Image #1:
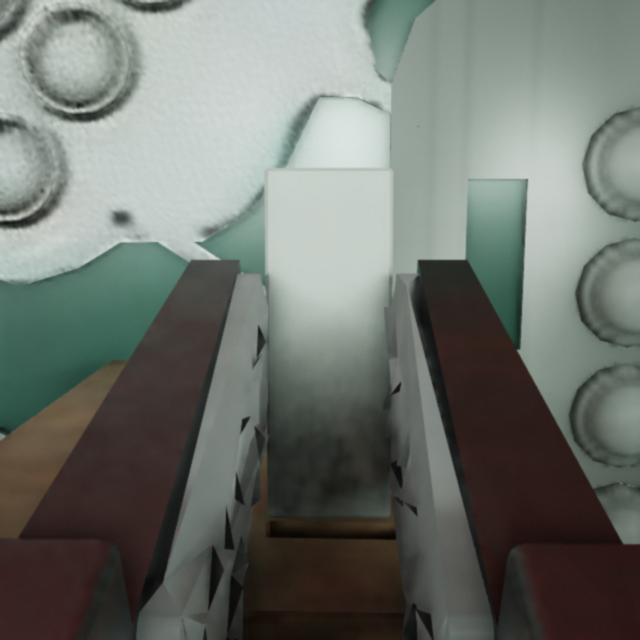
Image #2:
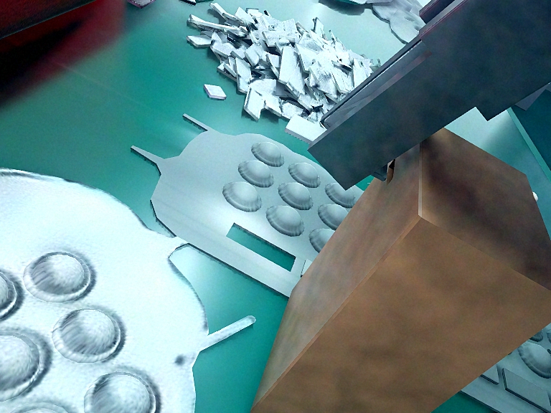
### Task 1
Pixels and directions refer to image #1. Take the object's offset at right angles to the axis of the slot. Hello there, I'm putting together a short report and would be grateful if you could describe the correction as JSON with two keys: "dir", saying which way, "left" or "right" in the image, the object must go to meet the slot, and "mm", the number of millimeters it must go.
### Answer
{"dir": "right", "mm": 1}
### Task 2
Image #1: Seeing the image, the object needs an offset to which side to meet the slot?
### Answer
The right
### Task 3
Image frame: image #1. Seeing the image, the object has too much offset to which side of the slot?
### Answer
The left
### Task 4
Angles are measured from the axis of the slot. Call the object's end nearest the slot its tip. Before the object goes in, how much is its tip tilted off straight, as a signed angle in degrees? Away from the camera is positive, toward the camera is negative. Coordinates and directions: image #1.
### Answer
-3°
